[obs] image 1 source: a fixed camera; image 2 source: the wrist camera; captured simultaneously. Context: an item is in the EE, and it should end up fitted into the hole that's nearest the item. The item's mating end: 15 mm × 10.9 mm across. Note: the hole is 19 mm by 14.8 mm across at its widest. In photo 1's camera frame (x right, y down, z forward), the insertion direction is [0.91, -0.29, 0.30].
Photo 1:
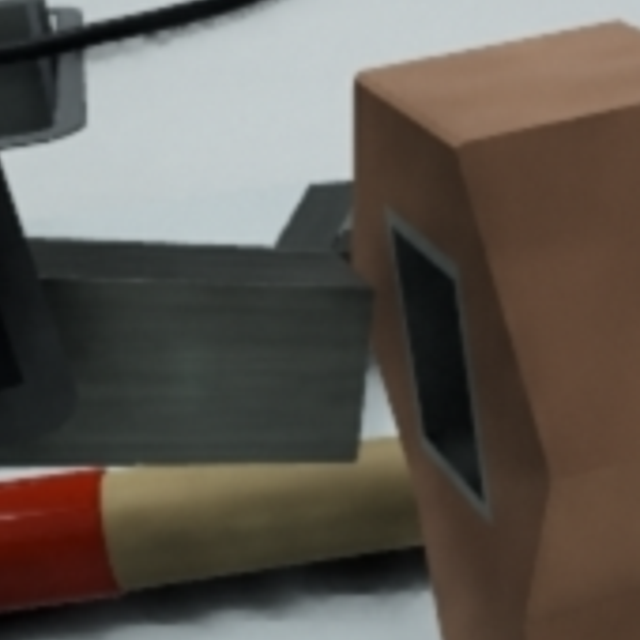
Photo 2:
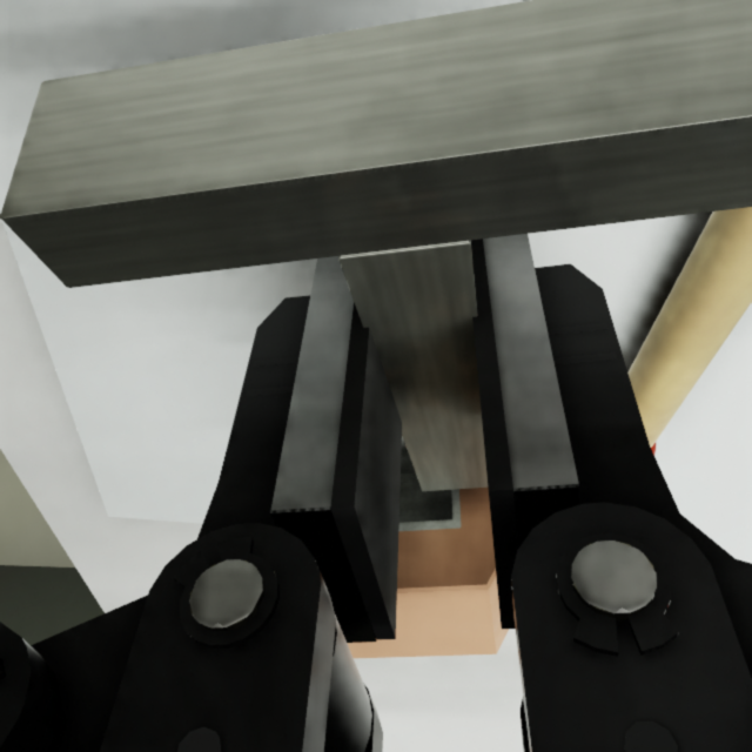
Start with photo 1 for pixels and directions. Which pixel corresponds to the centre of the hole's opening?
(437, 364)

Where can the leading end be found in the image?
(348, 355)

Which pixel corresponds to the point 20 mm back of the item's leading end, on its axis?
(105, 352)

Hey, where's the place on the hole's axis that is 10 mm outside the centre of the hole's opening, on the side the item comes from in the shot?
(319, 395)

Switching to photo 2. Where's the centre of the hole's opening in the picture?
(405, 472)

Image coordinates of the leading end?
(454, 444)

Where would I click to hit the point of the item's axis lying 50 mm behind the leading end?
(414, 248)

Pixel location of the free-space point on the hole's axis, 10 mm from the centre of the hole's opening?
(396, 434)

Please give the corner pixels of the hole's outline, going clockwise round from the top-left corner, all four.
(364, 430), (448, 423), (452, 519), (358, 525)

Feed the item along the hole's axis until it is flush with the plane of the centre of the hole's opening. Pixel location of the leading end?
(457, 463)

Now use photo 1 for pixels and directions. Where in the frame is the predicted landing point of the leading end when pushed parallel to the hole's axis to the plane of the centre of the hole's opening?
(405, 340)

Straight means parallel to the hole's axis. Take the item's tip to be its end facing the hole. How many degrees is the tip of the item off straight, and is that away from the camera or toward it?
6.3°, away from the camera

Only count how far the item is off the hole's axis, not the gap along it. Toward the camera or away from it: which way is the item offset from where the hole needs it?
Away

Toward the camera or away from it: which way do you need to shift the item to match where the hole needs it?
Toward
